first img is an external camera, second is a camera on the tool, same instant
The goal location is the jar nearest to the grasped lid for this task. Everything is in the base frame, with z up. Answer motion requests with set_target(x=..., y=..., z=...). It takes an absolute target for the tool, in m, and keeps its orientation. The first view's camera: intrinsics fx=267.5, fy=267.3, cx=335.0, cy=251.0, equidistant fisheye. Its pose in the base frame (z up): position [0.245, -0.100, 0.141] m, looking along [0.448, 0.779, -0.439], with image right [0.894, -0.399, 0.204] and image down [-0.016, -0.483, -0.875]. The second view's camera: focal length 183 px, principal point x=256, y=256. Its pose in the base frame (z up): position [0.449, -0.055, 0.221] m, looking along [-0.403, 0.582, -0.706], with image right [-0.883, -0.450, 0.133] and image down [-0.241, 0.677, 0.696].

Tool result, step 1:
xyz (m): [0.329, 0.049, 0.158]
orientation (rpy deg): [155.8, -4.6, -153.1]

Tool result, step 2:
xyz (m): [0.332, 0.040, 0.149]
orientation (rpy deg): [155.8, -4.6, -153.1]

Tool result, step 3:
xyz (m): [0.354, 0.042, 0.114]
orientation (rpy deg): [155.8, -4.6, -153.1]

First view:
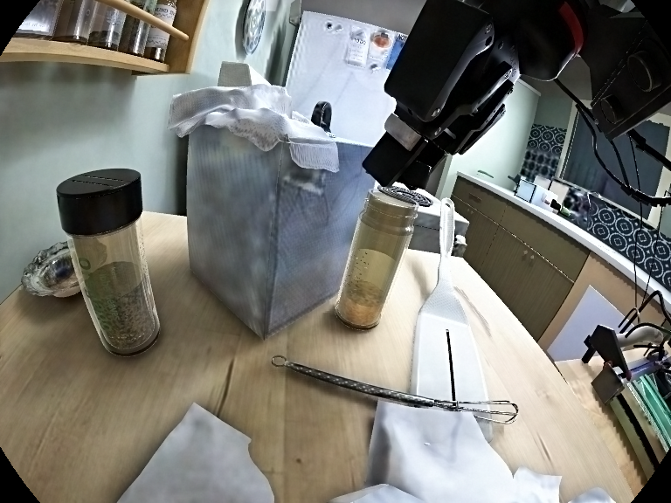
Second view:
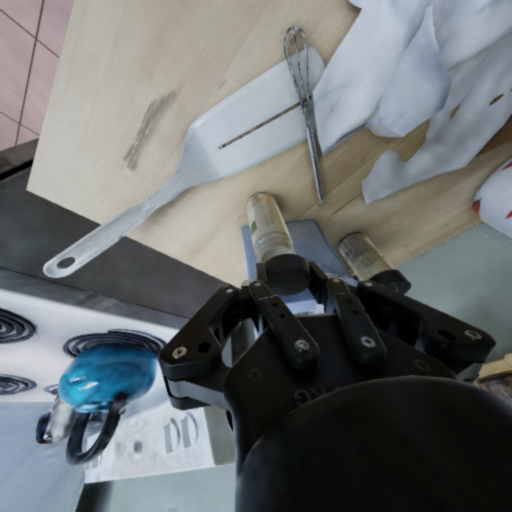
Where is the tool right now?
[0.354, 0.042, 0.114]
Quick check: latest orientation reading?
[155.8, -4.6, -153.1]
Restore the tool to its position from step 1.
set_target(x=0.329, y=0.049, z=0.158)
